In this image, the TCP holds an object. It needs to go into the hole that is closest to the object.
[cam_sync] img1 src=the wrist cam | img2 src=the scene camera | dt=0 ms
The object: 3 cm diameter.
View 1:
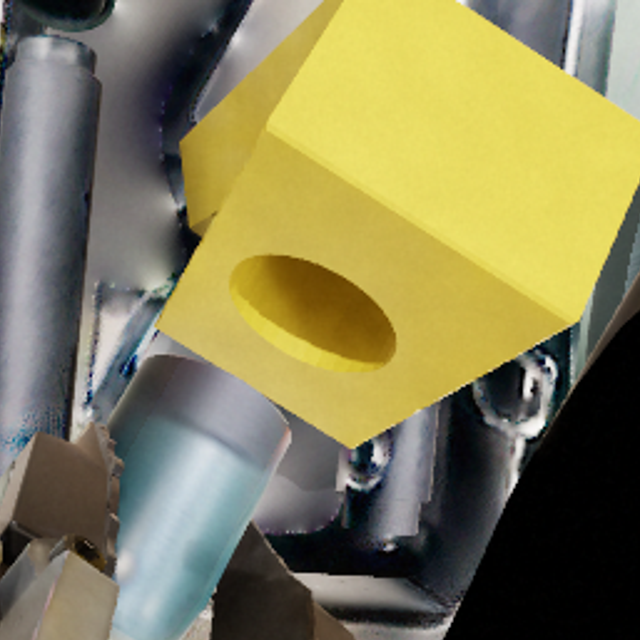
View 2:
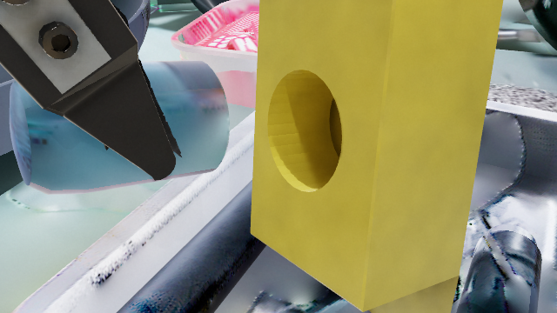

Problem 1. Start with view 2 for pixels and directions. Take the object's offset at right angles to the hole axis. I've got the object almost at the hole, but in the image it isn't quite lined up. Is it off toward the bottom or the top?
top

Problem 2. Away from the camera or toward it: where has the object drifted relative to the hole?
Away from it

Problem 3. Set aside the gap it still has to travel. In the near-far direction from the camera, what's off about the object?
It's too far from the camera.

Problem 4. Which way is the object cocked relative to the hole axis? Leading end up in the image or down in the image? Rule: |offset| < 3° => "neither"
neither

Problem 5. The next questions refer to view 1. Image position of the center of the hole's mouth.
(309, 317)

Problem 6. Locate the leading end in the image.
(215, 402)

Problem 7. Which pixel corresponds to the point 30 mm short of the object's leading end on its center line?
(135, 547)

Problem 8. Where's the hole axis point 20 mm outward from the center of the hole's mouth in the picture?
(263, 399)

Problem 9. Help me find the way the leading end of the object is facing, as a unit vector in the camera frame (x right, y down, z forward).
[0.47, -0.83, 0.29]

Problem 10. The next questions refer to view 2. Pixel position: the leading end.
(202, 116)

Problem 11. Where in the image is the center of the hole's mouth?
(301, 131)

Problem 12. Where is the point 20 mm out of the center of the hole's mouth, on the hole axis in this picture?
(241, 137)

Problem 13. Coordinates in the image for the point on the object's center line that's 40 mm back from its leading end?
(41, 132)

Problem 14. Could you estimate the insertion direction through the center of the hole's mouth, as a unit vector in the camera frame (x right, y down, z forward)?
[0.82, -0.11, 0.56]

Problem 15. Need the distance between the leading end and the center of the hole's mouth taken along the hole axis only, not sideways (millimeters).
27.4 mm

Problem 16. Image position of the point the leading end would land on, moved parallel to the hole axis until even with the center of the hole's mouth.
(286, 110)

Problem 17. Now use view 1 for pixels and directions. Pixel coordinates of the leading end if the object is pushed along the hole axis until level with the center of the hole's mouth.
(283, 285)

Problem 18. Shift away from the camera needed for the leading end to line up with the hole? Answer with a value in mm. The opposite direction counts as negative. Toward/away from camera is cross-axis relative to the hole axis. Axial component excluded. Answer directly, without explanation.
5.5

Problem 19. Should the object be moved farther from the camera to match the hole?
Yes
